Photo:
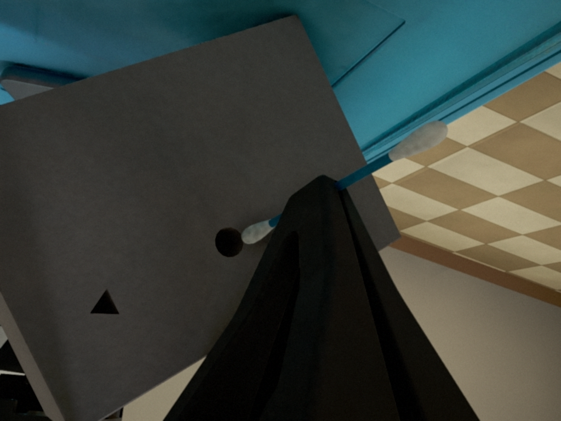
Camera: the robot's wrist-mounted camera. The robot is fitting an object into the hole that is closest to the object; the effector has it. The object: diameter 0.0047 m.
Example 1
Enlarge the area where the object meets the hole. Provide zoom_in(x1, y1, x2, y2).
zoom_in(190, 200, 290, 300)
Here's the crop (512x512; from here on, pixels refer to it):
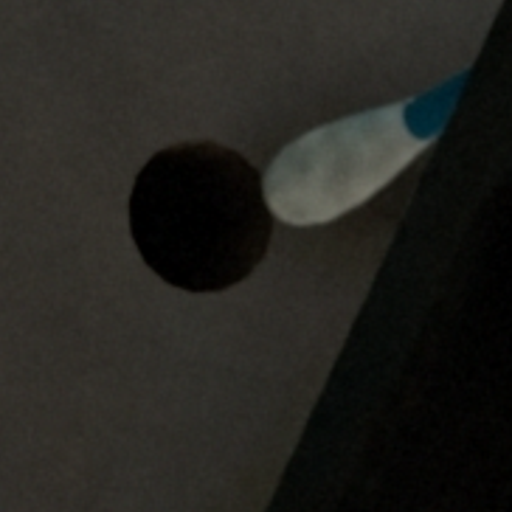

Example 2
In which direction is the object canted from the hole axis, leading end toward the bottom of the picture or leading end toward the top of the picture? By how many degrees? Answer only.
down, 6°

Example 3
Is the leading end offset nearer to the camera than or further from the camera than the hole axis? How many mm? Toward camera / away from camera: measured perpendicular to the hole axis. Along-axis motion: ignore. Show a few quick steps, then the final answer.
Leading end at (281, 197), hole at (201, 215)
Gap along the axis ≈ 10.5 mm
Pushed straight in, it lands at (208, 222)
Its miss has a component of 4.2 px further from the camera
Scale that way ≈ 15.59 px/mm
Offset = 4.2 / 15.59 = 0.3 mm
Final answer: further, 0.3 mm

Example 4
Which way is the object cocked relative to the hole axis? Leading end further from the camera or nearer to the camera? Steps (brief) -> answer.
Leading end at (281, 197)
10 mm back along its center line: (376, 144)
If it were straight, that would be at (359, 171)
The difference has a component of 26.2 px further from the camera
At about 16.68 px/mm, that's 26.2 / 16.68 = 1.6 mm
Its tail end leans asin(1.6 / 10) = 9° that way, so its leading end points nearer to the camera
Final answer: nearer
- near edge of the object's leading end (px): (253, 206)
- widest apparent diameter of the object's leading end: 72 px
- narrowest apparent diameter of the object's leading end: 58 px
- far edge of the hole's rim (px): (269, 192)
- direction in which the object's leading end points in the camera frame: [-0.55, 0.32, 0.77]
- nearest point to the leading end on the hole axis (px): (274, 190)
